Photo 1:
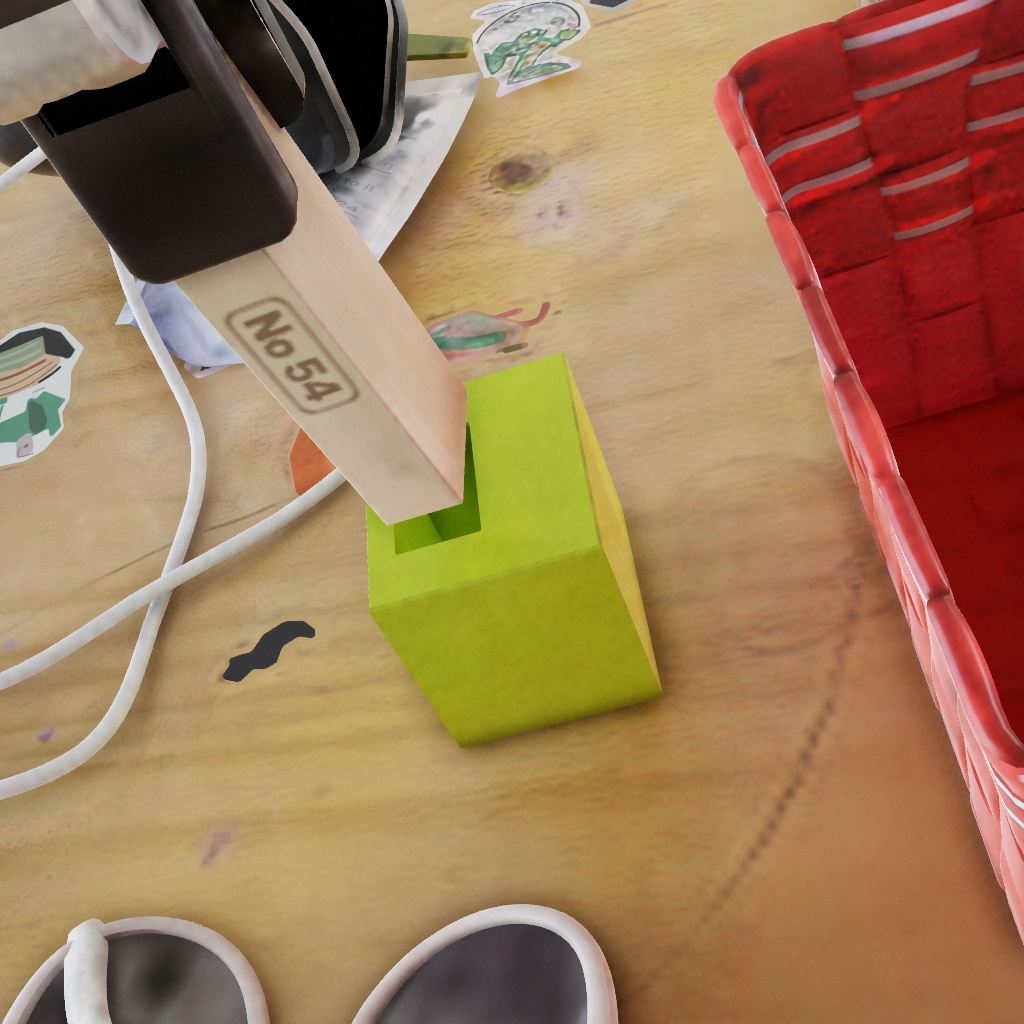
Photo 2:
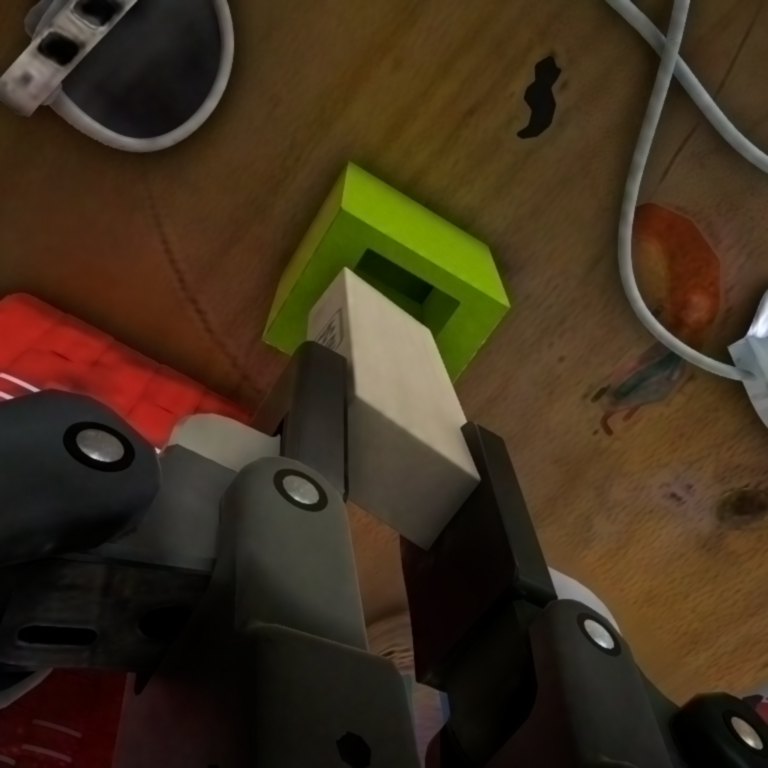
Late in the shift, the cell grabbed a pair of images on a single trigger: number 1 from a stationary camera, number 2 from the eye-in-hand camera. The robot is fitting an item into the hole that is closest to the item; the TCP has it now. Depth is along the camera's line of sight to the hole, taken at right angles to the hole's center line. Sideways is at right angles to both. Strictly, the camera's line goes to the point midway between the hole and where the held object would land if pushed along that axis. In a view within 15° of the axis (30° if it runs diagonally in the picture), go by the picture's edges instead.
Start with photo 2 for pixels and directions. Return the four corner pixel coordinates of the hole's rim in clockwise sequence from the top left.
(367, 247), (461, 302), (426, 350), (334, 299)
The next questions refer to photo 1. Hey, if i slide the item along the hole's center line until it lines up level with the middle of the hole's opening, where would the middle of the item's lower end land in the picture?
(454, 504)
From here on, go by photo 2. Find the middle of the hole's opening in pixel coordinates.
(398, 300)
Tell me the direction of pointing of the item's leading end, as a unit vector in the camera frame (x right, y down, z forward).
[-0.07, -0.37, 0.93]
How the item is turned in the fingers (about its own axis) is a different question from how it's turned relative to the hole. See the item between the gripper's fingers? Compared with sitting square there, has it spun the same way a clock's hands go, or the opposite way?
It has spun the same way as a clock's hands, by 7°.
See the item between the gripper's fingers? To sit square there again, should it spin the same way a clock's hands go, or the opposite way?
It should spin the opposite way to a clock's hands, by 7°.
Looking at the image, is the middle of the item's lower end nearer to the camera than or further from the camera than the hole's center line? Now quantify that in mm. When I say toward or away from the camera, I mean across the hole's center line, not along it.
0.2 mm nearer
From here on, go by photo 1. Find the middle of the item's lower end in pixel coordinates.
(428, 456)
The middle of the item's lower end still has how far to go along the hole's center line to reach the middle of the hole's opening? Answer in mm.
12.5 mm
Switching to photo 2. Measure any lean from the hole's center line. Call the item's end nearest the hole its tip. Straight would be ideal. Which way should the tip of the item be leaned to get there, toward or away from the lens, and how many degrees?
Toward the lens, 7°
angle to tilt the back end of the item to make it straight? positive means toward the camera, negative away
-7°
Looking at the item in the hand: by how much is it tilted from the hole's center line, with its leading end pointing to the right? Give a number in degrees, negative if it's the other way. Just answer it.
-4
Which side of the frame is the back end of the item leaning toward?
Right
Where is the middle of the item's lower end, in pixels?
(370, 321)
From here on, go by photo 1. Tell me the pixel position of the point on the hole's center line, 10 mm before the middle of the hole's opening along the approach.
(413, 447)
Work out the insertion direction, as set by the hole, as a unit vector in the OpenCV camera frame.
[0.30, 0.62, 0.72]
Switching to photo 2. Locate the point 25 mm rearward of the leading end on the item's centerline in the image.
(376, 358)
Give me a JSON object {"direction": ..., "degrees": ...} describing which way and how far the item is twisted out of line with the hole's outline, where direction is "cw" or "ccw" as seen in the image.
{"direction": "cw", "degrees": 7}
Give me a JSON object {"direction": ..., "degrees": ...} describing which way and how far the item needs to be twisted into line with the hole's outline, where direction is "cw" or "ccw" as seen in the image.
{"direction": "ccw", "degrees": 7}
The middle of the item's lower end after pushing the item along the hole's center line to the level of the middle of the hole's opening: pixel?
(370, 300)
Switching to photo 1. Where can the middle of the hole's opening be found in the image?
(433, 485)
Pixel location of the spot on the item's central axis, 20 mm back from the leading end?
(366, 376)
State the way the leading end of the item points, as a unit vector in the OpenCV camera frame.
[0.42, 0.57, 0.70]
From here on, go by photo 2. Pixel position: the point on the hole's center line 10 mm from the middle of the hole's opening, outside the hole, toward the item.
(399, 317)
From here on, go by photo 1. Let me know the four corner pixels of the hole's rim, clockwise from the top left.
(389, 445), (469, 421), (481, 530), (395, 555)
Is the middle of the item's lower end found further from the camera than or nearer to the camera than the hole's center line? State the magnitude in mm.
6.4 mm nearer
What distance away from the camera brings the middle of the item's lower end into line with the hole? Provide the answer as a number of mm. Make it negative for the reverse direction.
6.4
